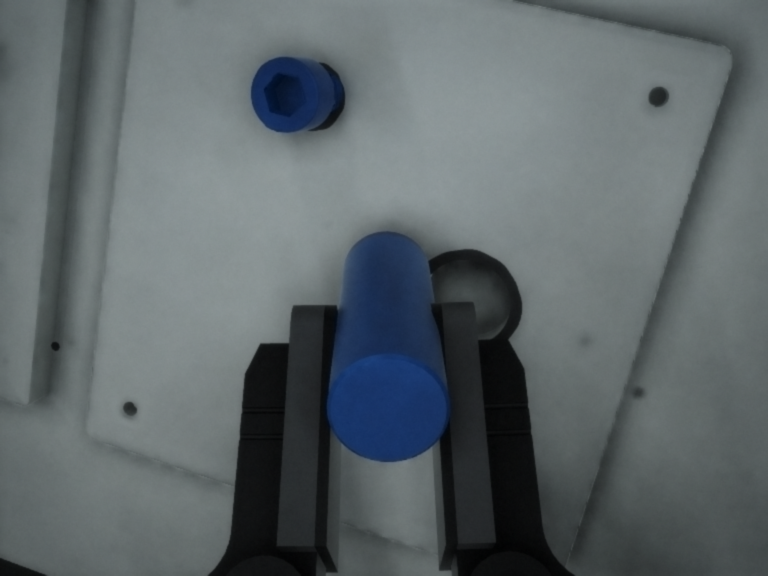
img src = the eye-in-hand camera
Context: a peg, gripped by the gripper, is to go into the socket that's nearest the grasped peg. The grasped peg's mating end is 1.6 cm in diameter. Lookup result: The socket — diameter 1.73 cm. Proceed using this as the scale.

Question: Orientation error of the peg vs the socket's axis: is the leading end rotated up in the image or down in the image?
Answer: up
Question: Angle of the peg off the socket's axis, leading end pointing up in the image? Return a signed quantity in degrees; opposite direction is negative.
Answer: +8
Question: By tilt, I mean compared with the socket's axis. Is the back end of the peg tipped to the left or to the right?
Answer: right
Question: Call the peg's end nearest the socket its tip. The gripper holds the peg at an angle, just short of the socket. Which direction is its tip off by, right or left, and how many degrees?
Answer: Left, 13 degrees
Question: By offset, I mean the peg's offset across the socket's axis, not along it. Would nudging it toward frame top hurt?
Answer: Yes
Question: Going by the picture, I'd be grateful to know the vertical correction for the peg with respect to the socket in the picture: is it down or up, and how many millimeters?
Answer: Down, 7.6 mm
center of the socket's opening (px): (465, 303)
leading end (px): (386, 271)
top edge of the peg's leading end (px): (386, 230)
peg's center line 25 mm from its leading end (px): (386, 328)
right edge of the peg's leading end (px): (429, 270)
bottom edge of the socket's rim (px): (464, 347)
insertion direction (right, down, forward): [0.24, -0.24, 0.94]
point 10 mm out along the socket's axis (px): (457, 317)
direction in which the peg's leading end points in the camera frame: [0.00, -0.38, 0.93]
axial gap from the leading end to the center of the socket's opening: 8.4 mm
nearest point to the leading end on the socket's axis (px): (458, 315)
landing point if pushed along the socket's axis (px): (396, 262)
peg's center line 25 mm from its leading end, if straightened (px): (349, 305)
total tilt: 16°
